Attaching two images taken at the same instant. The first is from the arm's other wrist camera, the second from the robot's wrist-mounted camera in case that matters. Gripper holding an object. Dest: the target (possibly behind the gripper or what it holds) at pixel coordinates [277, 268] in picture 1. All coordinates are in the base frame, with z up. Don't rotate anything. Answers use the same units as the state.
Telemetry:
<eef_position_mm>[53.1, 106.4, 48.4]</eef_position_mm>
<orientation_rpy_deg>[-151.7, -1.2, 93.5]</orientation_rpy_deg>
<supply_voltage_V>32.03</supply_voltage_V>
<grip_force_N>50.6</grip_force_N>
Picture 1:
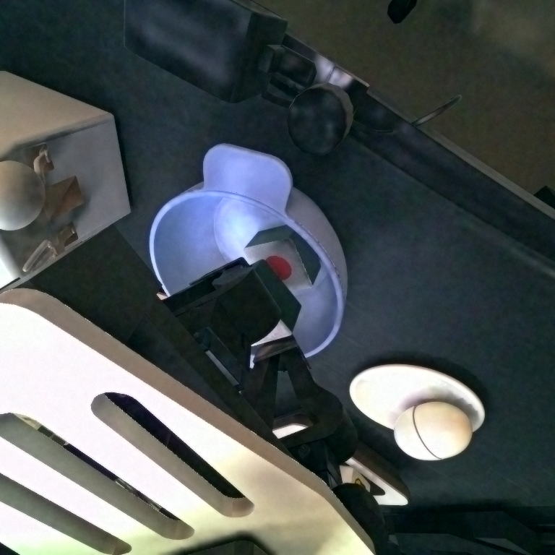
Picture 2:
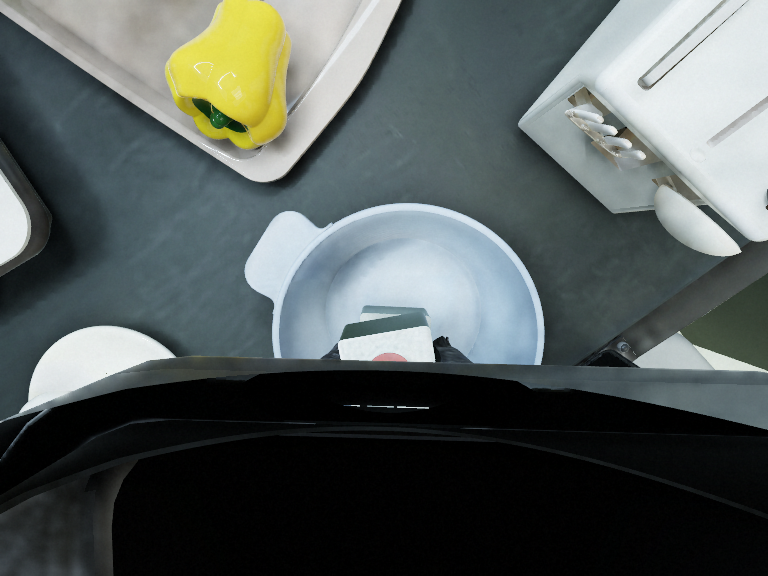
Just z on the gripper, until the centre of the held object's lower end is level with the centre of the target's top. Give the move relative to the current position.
[0.0, 0.0, -20.3]
